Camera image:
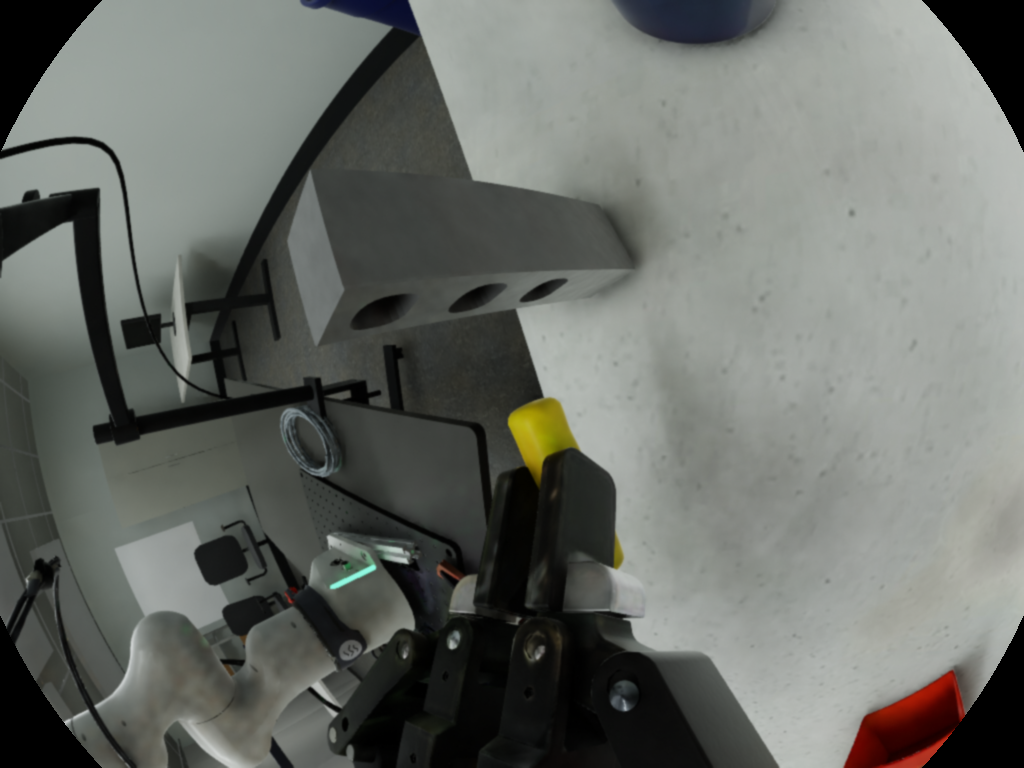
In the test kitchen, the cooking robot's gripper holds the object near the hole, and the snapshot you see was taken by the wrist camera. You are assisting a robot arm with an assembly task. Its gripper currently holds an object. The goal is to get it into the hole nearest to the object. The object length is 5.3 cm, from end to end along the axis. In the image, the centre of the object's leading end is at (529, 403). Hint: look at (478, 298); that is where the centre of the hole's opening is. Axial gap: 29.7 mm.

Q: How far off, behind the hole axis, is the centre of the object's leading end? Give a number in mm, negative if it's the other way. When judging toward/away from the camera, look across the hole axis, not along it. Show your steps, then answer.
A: Leading end at (529, 403), hole at (478, 298)
Gap along the axis ≈ 29.7 mm
Pushed straight in, it lands at (482, 300)
Its miss has a component of 4.1 px away from the viewer
Scale that way ≈ 1.17 px/mm
Offset = 4.1 / 1.17 = 3.5 mm
So: 3.5

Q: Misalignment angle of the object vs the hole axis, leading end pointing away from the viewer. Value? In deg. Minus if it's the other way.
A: -5

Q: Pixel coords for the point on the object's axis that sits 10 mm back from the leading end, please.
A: (545, 439)

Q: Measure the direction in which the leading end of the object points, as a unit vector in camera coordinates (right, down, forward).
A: [-0.41, -0.91, 0.00]

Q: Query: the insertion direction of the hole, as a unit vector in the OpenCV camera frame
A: [-0.41, -0.91, 0.08]

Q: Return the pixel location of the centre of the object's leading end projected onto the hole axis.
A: (526, 404)
